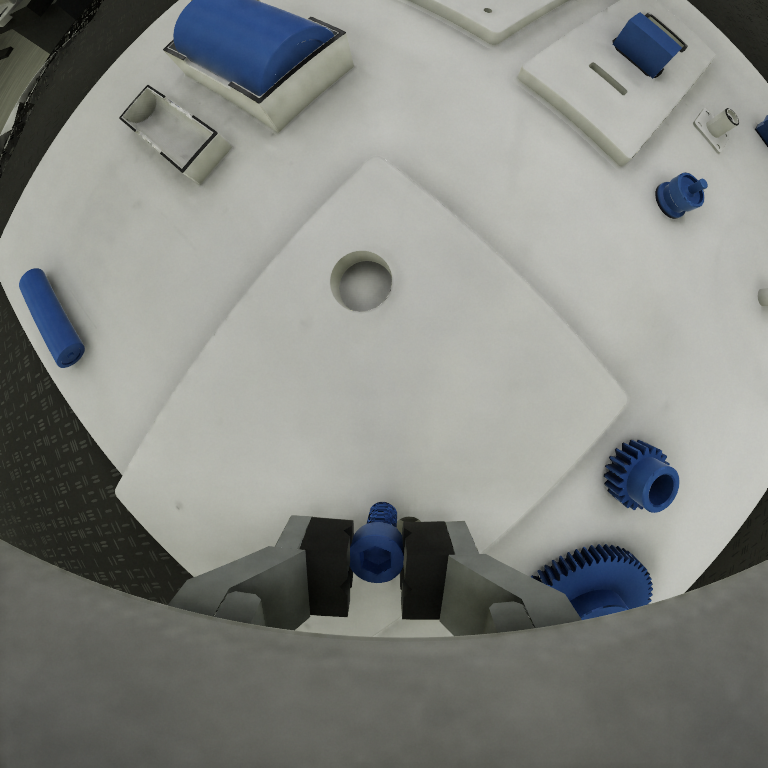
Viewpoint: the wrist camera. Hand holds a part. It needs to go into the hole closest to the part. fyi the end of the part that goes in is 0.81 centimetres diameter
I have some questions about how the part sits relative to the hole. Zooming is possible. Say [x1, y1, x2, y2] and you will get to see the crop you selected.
[320, 450, 450, 580]
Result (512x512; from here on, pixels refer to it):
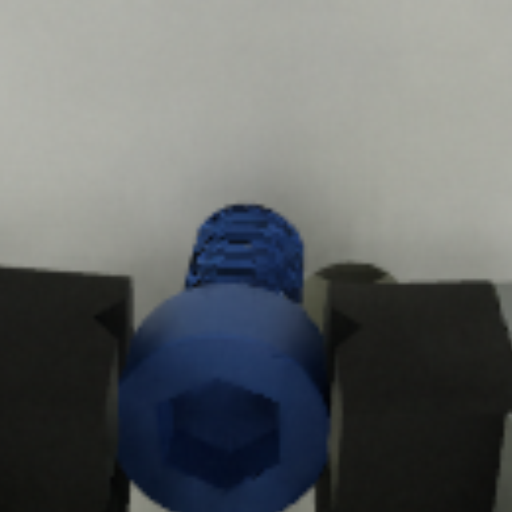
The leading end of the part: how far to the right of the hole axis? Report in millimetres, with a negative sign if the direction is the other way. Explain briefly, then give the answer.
Leading end at x=249, y=252, hole at x=351, y=316
Gap along the axis ≈ 1.5 mm
Pushed straight in, it lands at x=251, y=243
Its miss has a component of 105.9 px to the left
Scale that way ≈ 13.36 px/mm
Offset = 105.9 / 13.36 = 7.9 mm
Answer: -7.9
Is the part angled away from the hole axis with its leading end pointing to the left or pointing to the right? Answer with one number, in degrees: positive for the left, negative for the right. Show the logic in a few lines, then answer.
Leading end at x=249, y=252
20 mm back along its center line: x=230, y=372
If it were straight, that would be at x=226, y=392
The difference has a component of 2.5 px to the right
At about 16.42 px/mm, that's 2.5 / 16.42 = 0.2 mm
Its back end leans asin(0.2 / 20) = 1° that way, so its leading end points to the left
Answer: +1
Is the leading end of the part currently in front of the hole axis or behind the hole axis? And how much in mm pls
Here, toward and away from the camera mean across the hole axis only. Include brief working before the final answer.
Leading end at x=249, y=252, hole at x=351, y=316
Gap along the axis ≈ 1.5 mm
Pushed straight in, it lands at x=251, y=243
Its miss has a component of 64.4 px toward the viewer
Scale that way ≈ 11.61 px/mm
Offset = 64.4 / 11.61 = 5.5 mm
Answer: In front, 5.5 mm
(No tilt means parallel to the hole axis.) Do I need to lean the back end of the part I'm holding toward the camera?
No.
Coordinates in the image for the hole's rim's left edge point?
x=291, y=311
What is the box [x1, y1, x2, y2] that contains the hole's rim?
[291, 264, 410, 366]
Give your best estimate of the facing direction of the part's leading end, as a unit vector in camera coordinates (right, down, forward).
[0.06, -0.04, 1.00]
